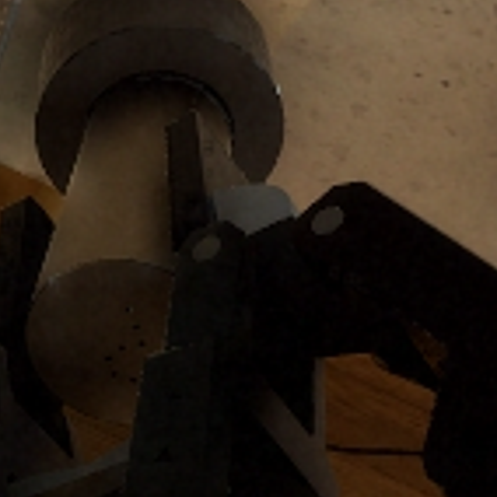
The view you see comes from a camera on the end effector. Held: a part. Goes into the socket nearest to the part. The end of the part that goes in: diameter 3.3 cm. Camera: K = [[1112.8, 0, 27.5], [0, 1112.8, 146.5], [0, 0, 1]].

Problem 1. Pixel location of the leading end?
x=157, y=141

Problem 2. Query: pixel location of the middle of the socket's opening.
x=158, y=135

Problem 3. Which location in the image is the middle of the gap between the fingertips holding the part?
x=123, y=191

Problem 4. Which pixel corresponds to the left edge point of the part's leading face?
x=85, y=143

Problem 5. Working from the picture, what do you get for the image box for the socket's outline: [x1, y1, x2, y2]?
[83, 70, 235, 196]

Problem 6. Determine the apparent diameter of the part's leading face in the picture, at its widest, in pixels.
148

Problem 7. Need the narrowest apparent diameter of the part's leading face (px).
132

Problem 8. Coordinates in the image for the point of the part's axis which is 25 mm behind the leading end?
x=150, y=191

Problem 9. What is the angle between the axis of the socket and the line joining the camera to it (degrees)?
33.0

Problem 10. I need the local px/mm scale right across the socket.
4.4

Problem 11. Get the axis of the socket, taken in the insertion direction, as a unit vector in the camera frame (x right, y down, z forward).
[0.06, -0.55, 0.83]

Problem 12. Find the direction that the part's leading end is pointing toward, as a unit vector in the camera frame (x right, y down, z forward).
[0.17, -0.41, 0.89]

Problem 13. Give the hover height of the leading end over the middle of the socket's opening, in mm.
4.8

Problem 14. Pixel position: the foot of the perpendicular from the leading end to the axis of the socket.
x=159, y=147

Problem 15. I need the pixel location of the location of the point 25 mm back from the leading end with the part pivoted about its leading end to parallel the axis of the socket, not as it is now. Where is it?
x=162, y=207

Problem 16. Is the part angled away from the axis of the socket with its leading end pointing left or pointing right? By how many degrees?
5.0° right

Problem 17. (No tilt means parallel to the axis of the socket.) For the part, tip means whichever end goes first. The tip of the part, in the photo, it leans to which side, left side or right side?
right

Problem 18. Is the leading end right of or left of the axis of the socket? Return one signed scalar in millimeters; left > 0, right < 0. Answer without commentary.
0.2

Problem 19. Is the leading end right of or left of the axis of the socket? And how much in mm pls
0.2 mm left

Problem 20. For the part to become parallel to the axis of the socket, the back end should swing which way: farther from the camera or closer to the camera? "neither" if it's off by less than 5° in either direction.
farther
